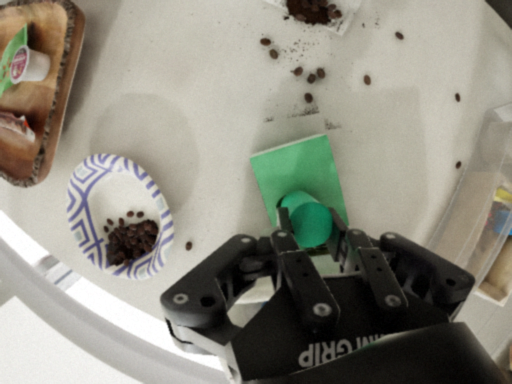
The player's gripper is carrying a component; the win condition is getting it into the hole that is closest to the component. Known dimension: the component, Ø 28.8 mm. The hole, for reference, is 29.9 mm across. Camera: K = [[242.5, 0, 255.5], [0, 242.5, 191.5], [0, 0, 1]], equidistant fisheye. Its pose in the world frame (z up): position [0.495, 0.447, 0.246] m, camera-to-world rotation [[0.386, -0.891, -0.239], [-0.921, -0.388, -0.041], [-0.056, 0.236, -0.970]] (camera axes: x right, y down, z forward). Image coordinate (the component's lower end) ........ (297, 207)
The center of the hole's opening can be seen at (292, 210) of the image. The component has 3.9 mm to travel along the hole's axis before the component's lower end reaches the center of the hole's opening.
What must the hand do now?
Tilt the component's back end 4° to the left and 6° away from the viewer, pivoting on its leading end. Move the component 4.6 mm to the left and 2.2 mm away from the viewer. Then guide it straight in.
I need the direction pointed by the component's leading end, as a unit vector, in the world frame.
[-0.12, -0.02, -0.99]
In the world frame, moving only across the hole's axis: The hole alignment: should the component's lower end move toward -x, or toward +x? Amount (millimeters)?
-x, 4.7 mm
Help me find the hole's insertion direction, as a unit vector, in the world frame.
[0.00, 0.00, -1.00]
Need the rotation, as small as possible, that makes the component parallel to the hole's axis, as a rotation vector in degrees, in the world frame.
[1, -7, 0]
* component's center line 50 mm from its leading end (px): (308, 221)
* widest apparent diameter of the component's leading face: 34 px
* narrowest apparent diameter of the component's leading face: 33 px
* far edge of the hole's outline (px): (297, 225)
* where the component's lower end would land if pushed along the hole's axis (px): (297, 206)
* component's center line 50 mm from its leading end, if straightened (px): (305, 230)
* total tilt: 7°
